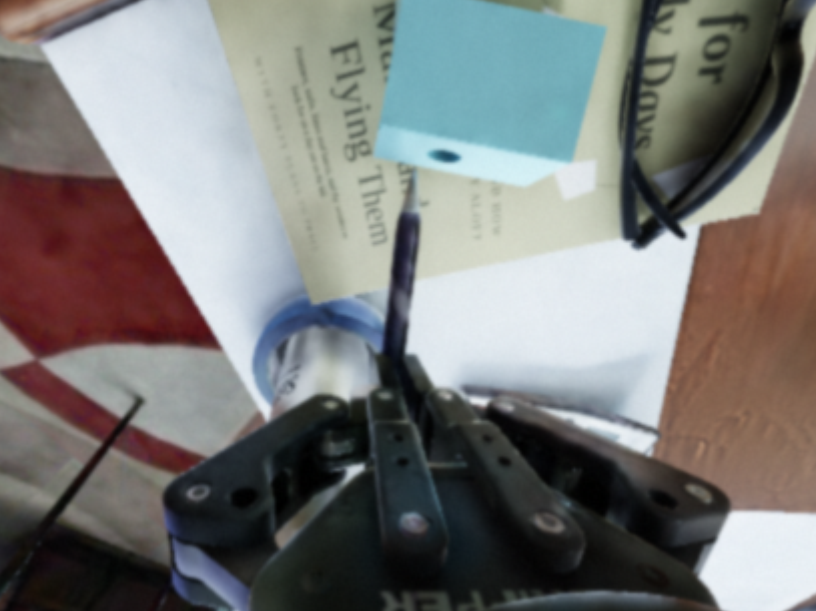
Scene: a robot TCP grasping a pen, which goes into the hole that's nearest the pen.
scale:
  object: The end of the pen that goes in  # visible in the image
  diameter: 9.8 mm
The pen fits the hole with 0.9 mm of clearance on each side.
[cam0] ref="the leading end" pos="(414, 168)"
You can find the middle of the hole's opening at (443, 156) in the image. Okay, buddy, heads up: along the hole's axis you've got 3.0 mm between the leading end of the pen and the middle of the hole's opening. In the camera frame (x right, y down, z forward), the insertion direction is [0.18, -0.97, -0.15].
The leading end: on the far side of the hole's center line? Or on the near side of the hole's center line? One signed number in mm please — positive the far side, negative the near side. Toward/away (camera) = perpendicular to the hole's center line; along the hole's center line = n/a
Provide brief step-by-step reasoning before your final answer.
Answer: Leading end at (414, 168), hole at (443, 156)
Gap along the axis ≈ 3.0 mm
Pushed straight in, it lands at (416, 160)
Its miss has a component of 8.0 px to the far side
Scale that way ≈ 0.96 px/mm
Offset = 8.0 / 0.96 = 8.3 mm
Final answer: 8.3

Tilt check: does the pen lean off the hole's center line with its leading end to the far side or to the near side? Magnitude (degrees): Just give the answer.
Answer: Near side, 14°

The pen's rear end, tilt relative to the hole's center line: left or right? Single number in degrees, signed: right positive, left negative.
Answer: 5

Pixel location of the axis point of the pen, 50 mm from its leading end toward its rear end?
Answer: (400, 300)

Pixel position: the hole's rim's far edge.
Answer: (442, 161)

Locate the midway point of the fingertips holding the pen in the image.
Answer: (392, 373)

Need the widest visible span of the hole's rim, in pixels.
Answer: 35 px

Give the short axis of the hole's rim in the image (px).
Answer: 12 px

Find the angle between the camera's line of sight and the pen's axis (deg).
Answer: 88°

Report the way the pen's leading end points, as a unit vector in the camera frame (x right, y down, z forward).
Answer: [0.06, -0.93, -0.37]

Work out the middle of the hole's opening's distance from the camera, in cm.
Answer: 14.7 cm

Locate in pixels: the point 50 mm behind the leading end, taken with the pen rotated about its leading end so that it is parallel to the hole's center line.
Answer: (387, 303)

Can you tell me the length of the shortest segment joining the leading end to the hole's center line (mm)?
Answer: 12.3 mm
